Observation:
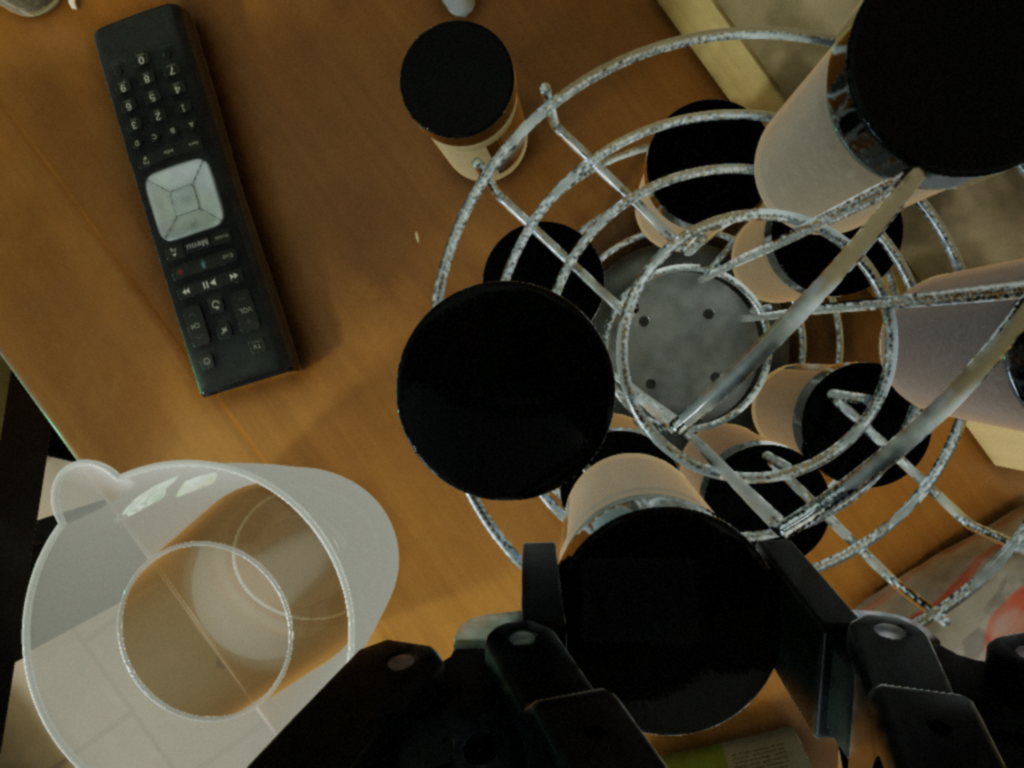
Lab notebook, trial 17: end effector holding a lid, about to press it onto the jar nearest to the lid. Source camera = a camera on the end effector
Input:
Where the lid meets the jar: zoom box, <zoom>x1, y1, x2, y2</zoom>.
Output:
<zoom>510, 428, 850, 768</zoom>
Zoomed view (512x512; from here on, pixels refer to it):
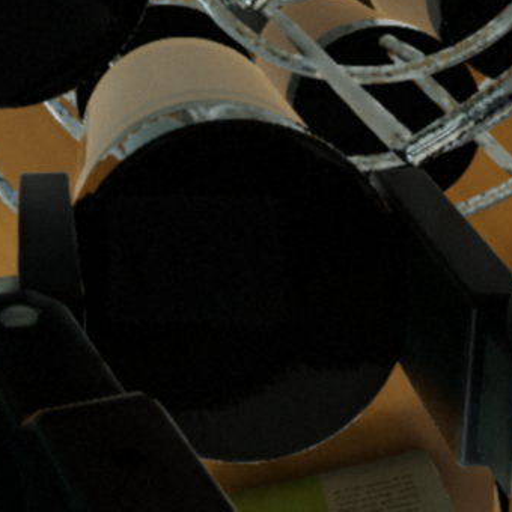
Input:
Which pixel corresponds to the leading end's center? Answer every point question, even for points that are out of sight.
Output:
[222, 264]
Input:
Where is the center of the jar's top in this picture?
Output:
[215, 243]
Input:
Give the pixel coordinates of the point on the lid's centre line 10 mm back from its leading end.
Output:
[234, 286]
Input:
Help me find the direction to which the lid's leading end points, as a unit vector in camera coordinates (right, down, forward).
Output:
[0.04, 0.00, 1.00]
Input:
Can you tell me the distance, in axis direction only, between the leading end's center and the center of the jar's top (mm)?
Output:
8.3 mm
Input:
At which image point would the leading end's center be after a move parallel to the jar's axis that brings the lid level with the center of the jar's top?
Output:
[217, 245]
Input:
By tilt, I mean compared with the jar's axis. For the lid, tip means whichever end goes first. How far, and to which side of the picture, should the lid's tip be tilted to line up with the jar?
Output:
3.9° to the right
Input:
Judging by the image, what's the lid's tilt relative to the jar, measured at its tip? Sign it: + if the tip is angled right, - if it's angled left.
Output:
-3.9°
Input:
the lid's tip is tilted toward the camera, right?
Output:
no
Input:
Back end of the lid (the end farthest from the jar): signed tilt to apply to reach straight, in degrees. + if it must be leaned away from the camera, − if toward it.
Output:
1.6°
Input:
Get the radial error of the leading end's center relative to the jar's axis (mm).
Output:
0.5 mm
